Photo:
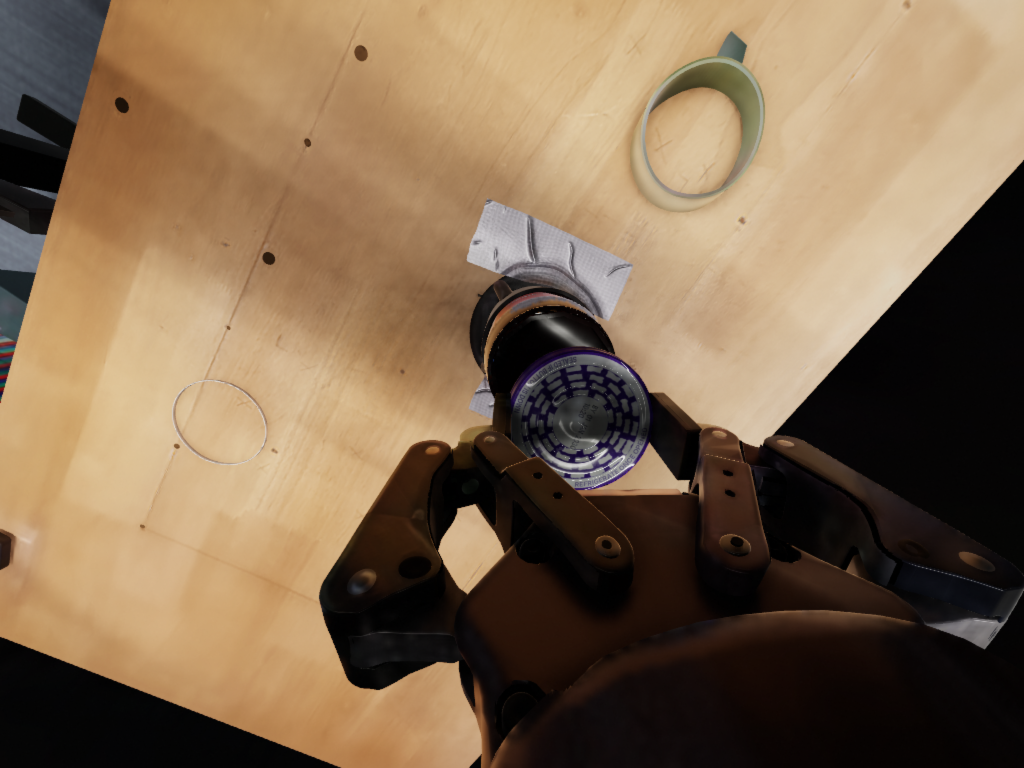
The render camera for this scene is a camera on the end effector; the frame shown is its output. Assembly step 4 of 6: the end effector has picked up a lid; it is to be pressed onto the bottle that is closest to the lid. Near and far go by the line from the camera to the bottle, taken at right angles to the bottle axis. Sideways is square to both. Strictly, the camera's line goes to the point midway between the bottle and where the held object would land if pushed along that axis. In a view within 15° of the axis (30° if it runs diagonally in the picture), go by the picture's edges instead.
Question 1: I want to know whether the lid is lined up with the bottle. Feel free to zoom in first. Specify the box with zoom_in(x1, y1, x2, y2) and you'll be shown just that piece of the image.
zoom_in(450, 250, 760, 560)
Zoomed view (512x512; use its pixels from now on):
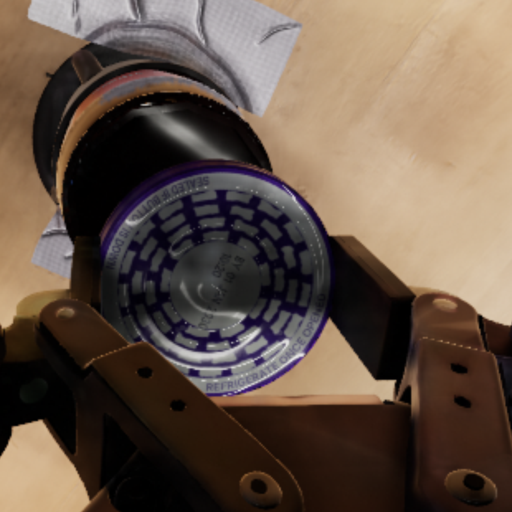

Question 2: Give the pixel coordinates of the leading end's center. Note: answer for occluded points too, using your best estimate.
[209, 277]

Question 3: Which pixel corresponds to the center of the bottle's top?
[171, 208]

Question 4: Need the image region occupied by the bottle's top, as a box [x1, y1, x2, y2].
[68, 103, 274, 303]

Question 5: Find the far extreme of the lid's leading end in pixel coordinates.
[258, 375]

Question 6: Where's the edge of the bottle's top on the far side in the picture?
[214, 294]

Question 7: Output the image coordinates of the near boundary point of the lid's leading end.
[157, 172]

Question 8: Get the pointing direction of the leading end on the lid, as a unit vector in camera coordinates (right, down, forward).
[-0.02, -0.20, 0.98]

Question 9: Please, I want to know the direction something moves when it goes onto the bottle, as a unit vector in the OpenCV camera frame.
[-0.01, -0.28, 0.96]

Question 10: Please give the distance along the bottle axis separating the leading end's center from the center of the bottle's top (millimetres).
8.5 mm

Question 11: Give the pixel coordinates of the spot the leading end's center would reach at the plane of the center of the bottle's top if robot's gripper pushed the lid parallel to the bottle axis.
[204, 267]

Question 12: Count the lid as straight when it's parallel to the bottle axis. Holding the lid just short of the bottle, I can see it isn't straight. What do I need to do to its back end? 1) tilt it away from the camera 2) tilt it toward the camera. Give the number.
1

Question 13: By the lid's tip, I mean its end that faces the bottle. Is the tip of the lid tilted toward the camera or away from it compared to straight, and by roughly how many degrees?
Away from the camera, 4°

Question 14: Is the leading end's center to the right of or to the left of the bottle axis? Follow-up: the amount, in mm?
right, 0.9 mm

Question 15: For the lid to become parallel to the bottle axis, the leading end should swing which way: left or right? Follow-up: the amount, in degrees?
right, 2 degrees

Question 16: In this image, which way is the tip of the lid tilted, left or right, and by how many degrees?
Left, 2 degrees

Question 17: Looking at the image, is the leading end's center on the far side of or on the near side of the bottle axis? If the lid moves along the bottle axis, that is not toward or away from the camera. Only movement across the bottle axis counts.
far side

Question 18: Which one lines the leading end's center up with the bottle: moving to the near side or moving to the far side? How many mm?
near side, 20.8 mm
